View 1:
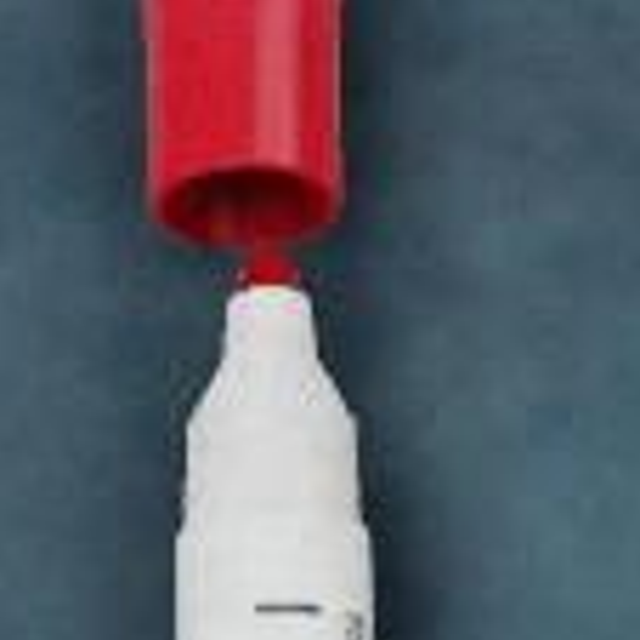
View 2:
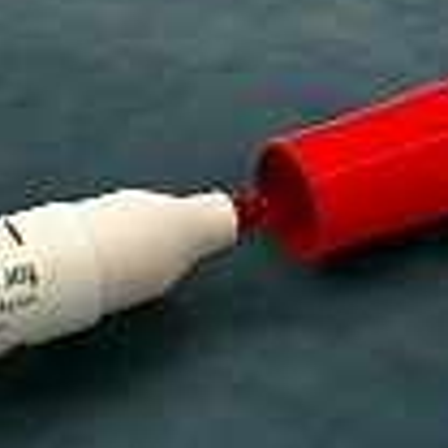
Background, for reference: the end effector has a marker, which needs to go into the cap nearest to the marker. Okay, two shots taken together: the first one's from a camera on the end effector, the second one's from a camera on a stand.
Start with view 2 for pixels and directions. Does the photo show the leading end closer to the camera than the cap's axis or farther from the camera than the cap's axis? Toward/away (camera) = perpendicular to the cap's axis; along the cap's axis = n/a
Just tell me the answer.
closer
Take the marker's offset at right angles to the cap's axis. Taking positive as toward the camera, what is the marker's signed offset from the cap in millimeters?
+2.3 mm
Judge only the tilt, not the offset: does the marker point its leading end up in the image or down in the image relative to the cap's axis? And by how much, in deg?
1 deg down
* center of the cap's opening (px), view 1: [245, 208]
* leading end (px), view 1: [268, 240]
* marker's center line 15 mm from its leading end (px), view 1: [270, 406]
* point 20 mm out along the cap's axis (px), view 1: [250, 428]
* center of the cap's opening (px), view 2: [286, 200]
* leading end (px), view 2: [266, 204]
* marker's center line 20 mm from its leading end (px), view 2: [122, 248]
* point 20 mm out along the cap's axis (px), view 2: [146, 247]
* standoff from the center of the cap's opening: 4.0 mm
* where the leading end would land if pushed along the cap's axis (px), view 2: [294, 195]
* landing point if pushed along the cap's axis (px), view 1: [267, 198]
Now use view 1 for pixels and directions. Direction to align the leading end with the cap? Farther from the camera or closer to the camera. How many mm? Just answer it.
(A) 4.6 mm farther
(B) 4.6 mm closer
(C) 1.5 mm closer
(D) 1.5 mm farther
D
